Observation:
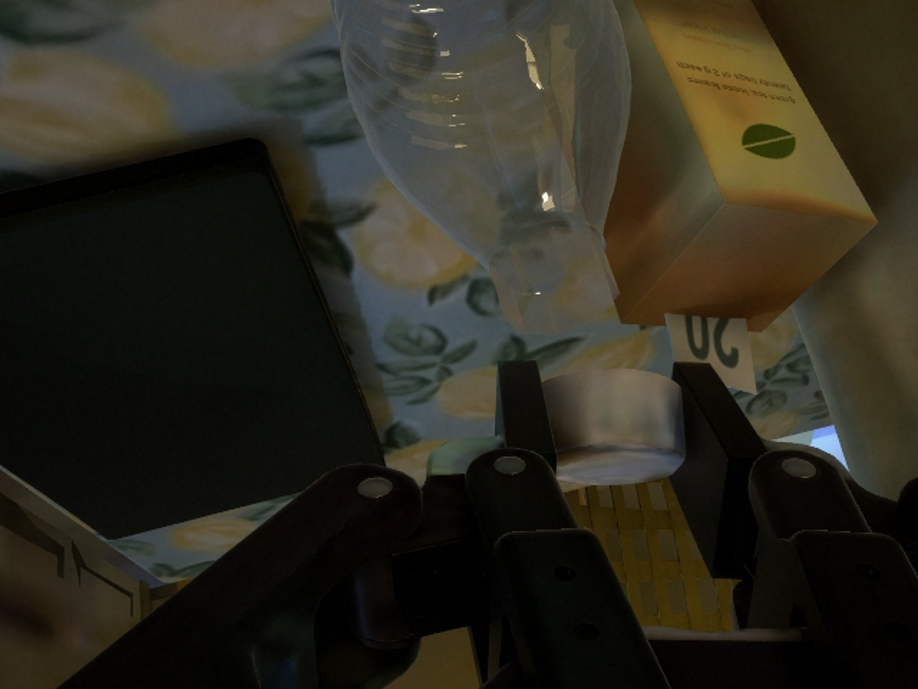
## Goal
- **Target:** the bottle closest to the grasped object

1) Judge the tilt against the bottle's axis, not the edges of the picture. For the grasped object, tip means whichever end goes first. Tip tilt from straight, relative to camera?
5° toward the camera.

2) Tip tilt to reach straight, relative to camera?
5° away from the camera.

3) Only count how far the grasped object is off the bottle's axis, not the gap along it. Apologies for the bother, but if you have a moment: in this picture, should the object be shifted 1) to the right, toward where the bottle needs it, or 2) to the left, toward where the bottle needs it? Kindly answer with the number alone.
2

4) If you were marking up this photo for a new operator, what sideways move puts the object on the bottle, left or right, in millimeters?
Left, 2.5 mm

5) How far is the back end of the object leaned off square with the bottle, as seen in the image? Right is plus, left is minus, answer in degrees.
-14°
